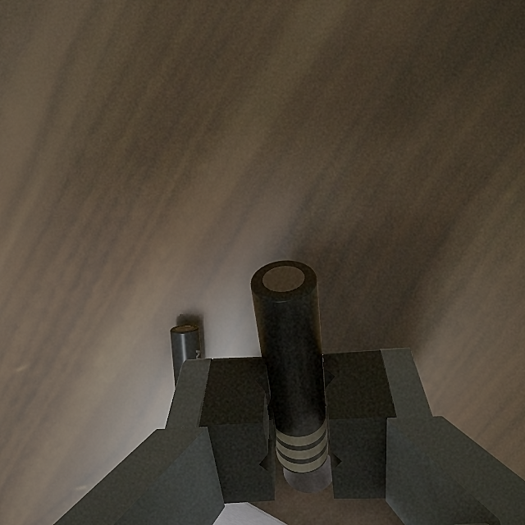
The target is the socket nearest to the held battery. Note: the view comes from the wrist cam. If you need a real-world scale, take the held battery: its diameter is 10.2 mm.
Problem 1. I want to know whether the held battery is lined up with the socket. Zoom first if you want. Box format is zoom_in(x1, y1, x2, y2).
zoom_in(200, 245, 480, 525)
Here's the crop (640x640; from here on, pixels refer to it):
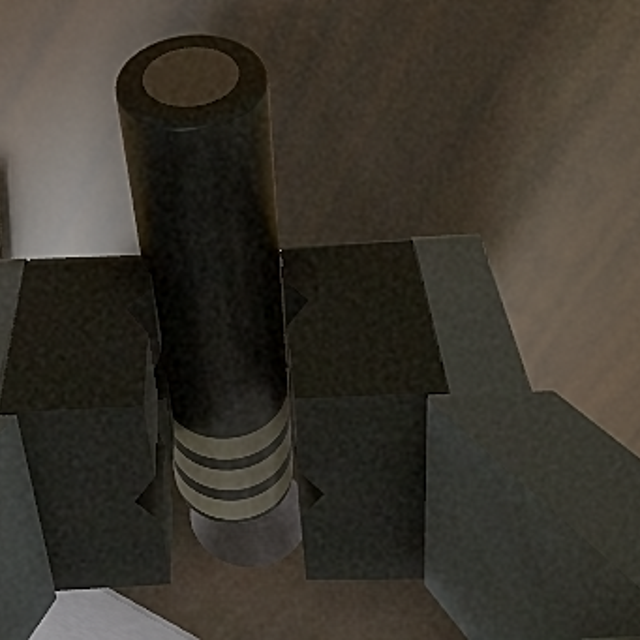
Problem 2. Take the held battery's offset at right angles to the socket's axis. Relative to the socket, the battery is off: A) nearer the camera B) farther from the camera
A
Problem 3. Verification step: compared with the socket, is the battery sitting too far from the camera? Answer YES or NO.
NO
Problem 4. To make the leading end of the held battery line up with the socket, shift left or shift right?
Right
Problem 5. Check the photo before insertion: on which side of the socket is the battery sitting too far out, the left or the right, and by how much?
The left, 1.1 mm
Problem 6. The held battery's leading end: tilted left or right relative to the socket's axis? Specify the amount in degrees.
Right, 1°
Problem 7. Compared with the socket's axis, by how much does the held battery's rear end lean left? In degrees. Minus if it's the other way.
1
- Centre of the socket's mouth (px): [249, 512]
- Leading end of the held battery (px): [234, 480]
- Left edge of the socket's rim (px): [190, 515]
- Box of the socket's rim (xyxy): [190, 461, 308, 567]
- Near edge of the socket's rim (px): [253, 567]
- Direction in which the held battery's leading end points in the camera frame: [0.11, 0.81, 0.57]
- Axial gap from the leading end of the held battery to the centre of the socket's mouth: 9.0 mm
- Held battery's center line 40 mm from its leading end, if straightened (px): [208, 126]
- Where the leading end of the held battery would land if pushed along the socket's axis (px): [239, 539]
